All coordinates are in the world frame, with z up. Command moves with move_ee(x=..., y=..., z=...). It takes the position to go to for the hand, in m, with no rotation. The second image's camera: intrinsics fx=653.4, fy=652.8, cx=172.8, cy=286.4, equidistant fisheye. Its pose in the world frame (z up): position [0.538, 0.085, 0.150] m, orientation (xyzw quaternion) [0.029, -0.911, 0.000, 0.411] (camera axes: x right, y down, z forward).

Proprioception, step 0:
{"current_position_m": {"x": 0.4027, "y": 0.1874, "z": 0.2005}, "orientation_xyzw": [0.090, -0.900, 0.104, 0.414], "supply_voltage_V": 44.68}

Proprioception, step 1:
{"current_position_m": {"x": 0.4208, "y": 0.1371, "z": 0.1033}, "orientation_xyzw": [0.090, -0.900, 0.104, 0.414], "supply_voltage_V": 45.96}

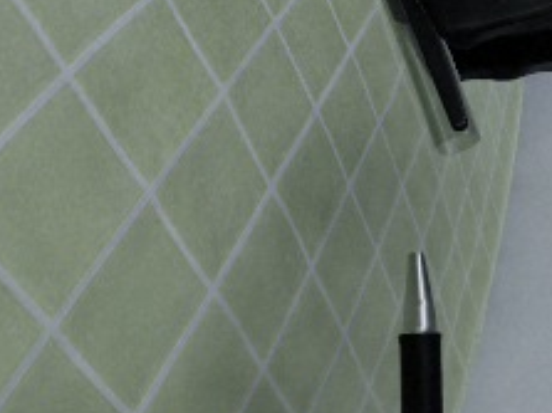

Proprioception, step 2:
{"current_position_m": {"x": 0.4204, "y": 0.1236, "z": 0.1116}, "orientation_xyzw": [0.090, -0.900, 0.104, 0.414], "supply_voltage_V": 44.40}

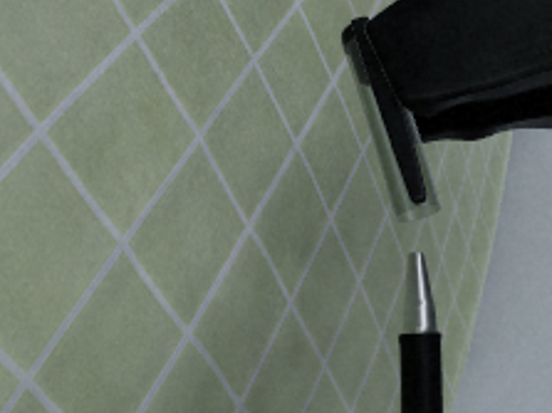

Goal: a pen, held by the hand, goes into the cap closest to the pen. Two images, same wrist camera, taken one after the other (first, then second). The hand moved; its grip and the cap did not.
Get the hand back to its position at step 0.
move_ee(x=0.4027, y=0.1874, z=0.2005)
